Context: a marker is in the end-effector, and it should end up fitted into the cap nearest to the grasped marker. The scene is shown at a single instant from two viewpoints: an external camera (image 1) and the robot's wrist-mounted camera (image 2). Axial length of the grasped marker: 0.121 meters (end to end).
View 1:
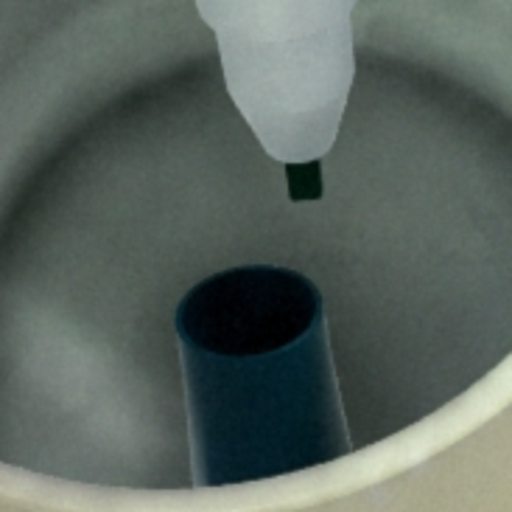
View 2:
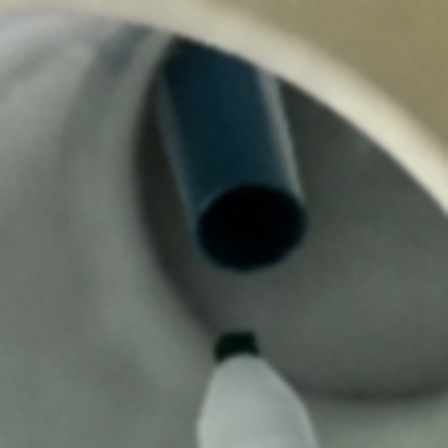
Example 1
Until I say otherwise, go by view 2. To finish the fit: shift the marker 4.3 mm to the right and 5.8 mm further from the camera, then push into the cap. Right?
No. That move goes the wrong way. Move the marker 4.3 mm to the right and 5.8 mm nearer to the camera. Then guide it straight in.
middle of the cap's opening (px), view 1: [249, 312]
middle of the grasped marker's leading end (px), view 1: [308, 200]
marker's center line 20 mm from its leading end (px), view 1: [284, 29]
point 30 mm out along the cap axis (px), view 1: [210, 62]
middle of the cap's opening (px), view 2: [249, 227]
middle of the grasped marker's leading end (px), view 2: [238, 334]
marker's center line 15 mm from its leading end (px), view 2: [258, 423]
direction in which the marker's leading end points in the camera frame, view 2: [-0.14, -0.73, 0.67]
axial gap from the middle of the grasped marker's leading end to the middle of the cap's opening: 12.3 mm
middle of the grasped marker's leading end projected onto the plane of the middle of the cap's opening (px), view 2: [224, 271]
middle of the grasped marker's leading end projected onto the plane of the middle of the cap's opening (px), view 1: [322, 300]
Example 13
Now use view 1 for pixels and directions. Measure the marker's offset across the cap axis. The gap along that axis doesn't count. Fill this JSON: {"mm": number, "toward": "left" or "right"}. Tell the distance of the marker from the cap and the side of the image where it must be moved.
{"mm": 7.2, "toward": "left"}
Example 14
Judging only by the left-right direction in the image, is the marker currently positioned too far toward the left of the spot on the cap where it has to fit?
No
